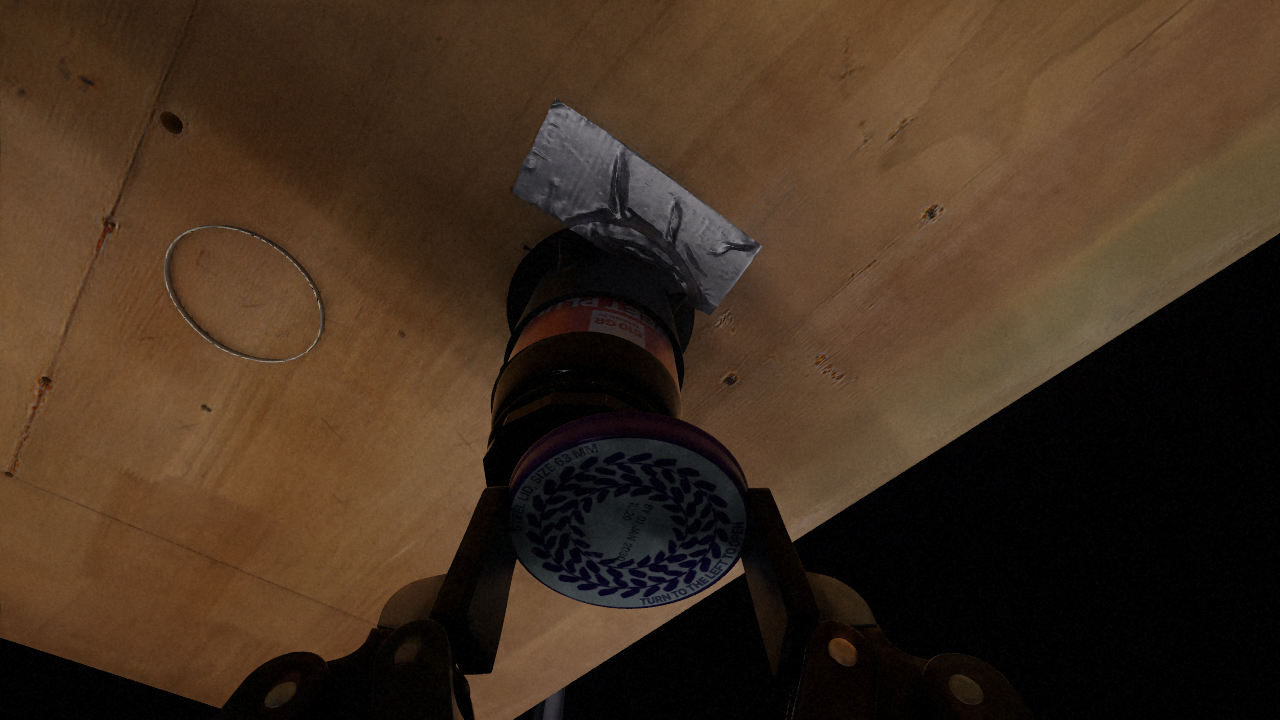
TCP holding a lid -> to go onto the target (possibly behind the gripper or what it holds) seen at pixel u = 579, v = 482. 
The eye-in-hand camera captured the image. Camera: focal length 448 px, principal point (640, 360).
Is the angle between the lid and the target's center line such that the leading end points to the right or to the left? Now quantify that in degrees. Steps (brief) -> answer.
Leading end at (628, 509)
10 mm back along its center line: (628, 538)
If it were straight, that would be at (628, 538)
The difference has a component of 0.6 px to the left
At about 3.82 px/mm, that's 0.6 / 3.82 = 0.2 mm
Its back end leans asin(0.2 / 10) = 1° that way, so its leading end points to the right
=> 1 degree right

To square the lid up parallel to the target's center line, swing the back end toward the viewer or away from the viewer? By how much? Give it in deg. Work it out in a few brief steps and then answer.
If it were straight, the lid would be seen about 47° from end-on
It's seen about 46° from end-on
Its back end leans 47 - 46 = 1° toward the viewer, so its leading end points away from the viewer
=> 1 degree away

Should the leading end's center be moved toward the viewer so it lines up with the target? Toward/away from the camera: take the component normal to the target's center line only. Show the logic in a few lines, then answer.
Leading end at (628, 509), target at (579, 482)
Gap along the axis ≈ 13.9 mm
Pushed straight on, it lands at (629, 474)
Its miss has a component of 10.2 px toward the viewer
Scale that way ≈ 2.44 px/mm
Offset = 10.2 / 2.44 = 4.2 mm
=> No
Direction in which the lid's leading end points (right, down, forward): [-0.01, -0.46, 0.89]
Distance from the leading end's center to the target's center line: 15.6 mm
